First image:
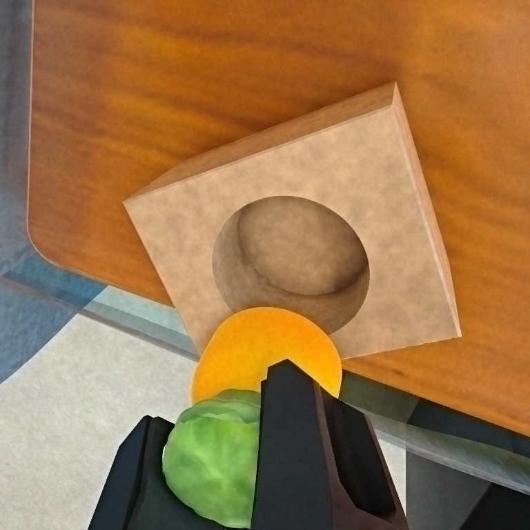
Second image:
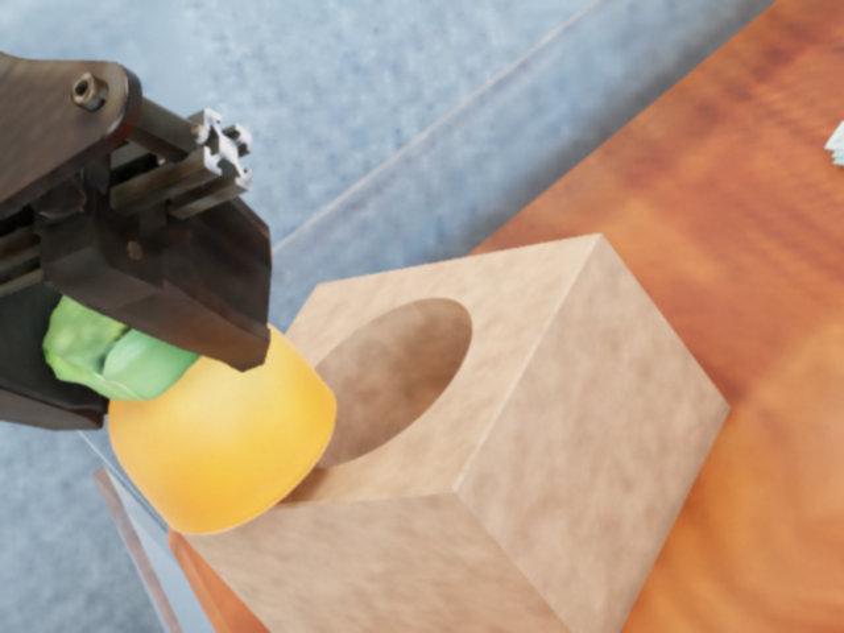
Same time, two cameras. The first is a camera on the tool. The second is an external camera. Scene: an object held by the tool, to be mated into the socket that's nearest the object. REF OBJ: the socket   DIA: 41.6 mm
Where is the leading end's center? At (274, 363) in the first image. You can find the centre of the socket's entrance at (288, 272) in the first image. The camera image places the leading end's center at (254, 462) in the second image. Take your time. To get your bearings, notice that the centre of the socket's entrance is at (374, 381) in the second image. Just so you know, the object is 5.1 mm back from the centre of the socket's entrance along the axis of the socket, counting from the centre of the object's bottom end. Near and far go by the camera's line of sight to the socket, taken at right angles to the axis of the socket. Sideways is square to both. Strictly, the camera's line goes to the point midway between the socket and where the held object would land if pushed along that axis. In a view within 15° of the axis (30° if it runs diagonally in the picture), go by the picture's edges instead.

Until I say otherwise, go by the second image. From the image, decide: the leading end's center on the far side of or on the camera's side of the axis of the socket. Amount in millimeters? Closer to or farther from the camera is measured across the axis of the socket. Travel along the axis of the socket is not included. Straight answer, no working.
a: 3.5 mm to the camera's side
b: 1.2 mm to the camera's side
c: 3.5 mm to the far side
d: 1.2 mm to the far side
a
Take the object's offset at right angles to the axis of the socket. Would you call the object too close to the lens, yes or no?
Yes
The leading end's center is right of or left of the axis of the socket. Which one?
Left
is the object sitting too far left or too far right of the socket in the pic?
too far left
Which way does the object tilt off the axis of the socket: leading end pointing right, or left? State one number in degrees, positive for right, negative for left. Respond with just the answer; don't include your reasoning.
-1
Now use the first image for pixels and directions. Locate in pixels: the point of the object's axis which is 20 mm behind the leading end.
(256, 410)
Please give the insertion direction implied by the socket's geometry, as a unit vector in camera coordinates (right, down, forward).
[0.23, -0.42, 0.88]
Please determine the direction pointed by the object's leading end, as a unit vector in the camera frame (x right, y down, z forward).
[0.23, -0.40, 0.89]
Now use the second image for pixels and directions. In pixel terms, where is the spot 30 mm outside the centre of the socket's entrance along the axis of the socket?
(277, 263)
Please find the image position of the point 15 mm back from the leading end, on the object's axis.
(205, 403)
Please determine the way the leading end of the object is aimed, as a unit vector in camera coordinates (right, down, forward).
[0.54, 0.71, 0.45]
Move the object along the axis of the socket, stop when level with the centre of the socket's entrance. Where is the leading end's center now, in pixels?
(271, 481)
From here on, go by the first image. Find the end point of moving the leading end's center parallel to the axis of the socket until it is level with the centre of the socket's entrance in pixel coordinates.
(278, 353)
